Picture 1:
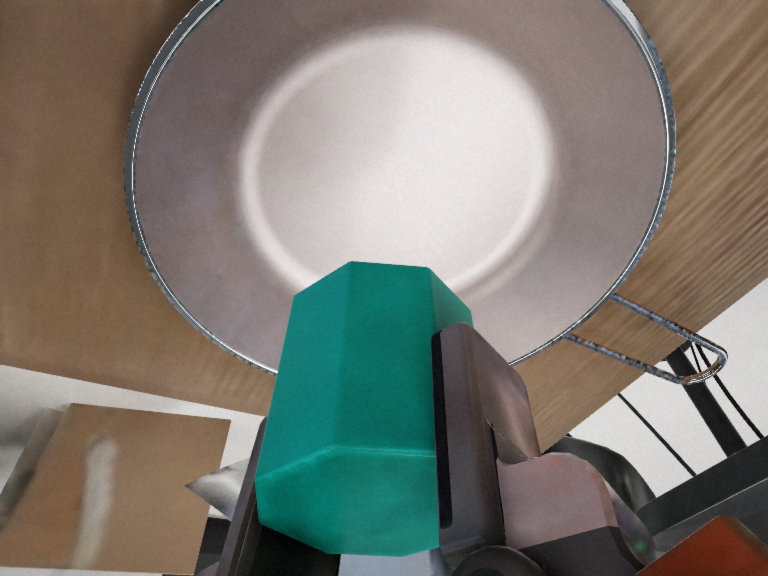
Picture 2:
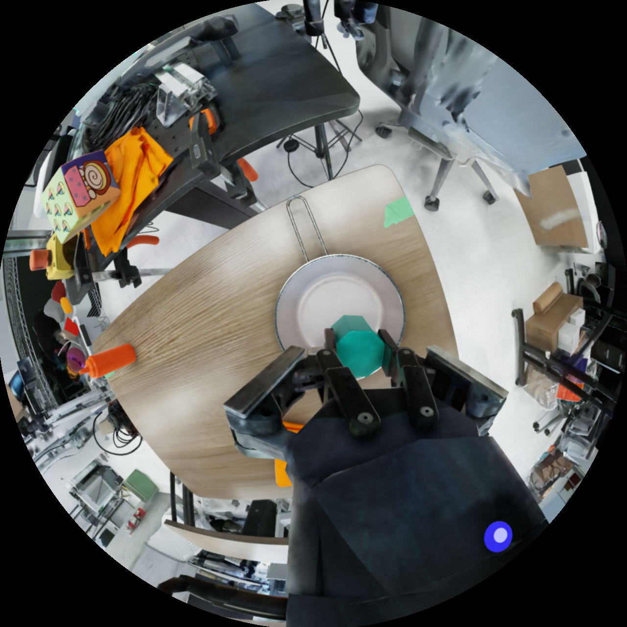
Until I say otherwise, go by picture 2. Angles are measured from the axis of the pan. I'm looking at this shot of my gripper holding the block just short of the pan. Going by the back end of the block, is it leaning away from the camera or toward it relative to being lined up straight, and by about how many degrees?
Away from the camera, 4°
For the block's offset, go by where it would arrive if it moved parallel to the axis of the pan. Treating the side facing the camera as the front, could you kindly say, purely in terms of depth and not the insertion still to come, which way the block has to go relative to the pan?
Toward the front
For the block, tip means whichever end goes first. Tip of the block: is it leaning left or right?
Left.
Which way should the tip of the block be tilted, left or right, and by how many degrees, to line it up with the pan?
Right, 2 degrees
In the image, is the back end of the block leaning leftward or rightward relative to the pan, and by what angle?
Rightward, 2°
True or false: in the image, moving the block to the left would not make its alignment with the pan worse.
True
